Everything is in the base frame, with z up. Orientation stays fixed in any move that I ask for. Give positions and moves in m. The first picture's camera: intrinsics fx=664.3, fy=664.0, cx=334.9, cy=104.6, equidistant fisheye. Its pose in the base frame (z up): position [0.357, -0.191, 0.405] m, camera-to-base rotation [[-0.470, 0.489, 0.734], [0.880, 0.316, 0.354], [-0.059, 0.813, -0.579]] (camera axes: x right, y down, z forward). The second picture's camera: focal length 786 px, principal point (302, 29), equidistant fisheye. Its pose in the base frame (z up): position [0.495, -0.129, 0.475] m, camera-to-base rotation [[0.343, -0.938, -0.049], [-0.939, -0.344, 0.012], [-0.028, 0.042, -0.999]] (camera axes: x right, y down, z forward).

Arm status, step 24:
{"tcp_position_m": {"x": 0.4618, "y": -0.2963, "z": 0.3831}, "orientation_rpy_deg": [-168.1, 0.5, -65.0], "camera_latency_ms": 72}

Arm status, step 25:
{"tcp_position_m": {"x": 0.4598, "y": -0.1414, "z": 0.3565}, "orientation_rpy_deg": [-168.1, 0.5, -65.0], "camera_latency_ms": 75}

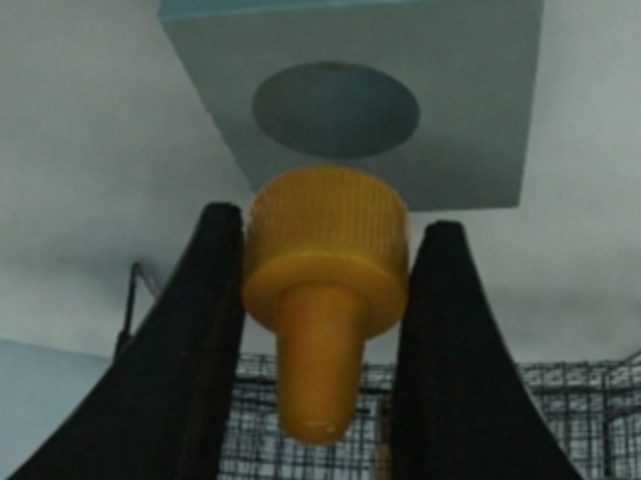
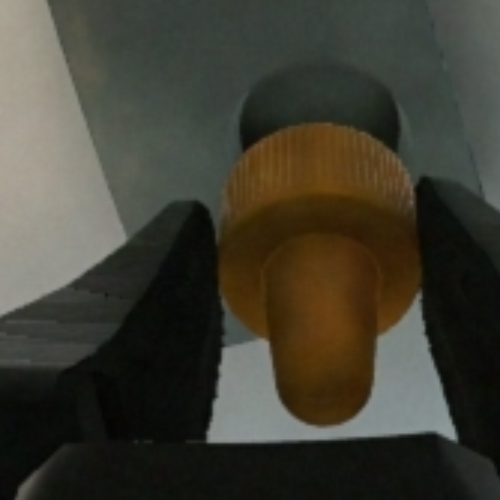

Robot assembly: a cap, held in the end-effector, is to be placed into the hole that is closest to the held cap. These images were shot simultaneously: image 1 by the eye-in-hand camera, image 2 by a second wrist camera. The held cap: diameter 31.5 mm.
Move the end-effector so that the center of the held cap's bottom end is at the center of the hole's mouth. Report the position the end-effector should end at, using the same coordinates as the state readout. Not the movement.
{"x": 0.4630, "y": -0.1401, "z": 0.3288}
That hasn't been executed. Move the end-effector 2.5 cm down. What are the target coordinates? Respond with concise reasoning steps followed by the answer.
Now at {"x": 0.4598, "y": -0.1414, "z": 0.3565}
Move by {"x": 0.0000, "y": 0.0000, "z": -0.0250}
x: 0.4598 + 0.0000 = 0.4598
y: -0.1414 + 0.0000 = -0.1414
z: 0.3565 - 0.0250 = 0.3315
Answer: {"x": 0.4598, "y": -0.1414, "z": 0.3315}
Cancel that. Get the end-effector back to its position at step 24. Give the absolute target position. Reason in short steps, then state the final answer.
Now at {"x": 0.4598, "y": -0.1414, "z": 0.3565}
Move by {"x": 0.0020, "y": -0.1549, "z": 0.0266}
x: 0.4598 + 0.0020 = 0.4618
y: -0.1414 - 0.1549 = -0.2963
z: 0.3565 + 0.0266 = 0.3831
Answer: {"x": 0.4618, "y": -0.2963, "z": 0.3831}
